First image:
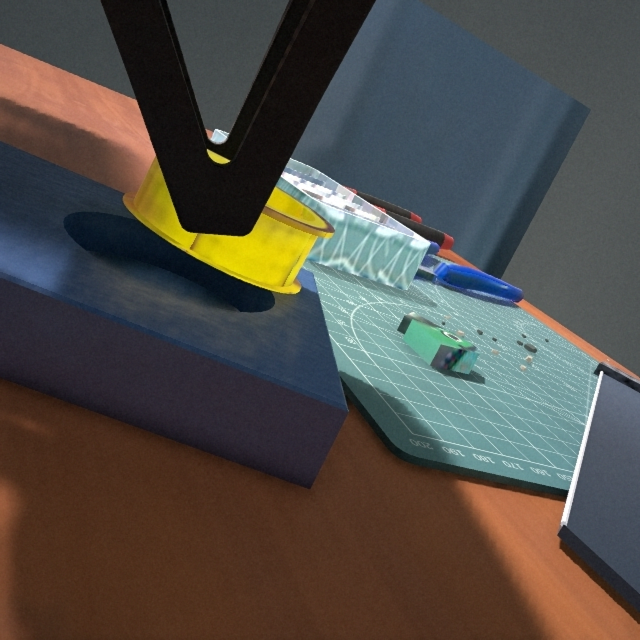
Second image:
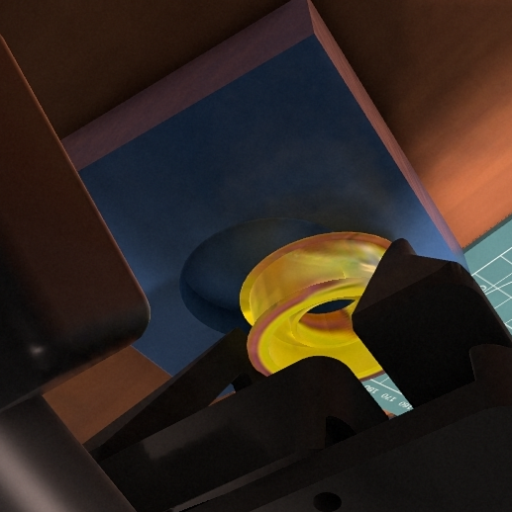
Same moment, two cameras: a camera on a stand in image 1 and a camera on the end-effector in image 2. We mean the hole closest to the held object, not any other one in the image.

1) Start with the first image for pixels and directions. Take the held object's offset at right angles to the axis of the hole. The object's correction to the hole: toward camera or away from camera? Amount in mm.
Toward camera, 13.3 mm.
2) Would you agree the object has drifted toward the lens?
No
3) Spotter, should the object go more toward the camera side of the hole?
Yes
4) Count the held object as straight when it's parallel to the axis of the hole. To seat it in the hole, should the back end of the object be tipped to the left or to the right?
left
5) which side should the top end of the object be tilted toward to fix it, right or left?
left
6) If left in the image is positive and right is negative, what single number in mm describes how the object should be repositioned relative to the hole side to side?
+7.3 mm
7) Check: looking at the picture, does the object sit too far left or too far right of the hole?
Too far right
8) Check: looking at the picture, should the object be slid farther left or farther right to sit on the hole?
Farther left
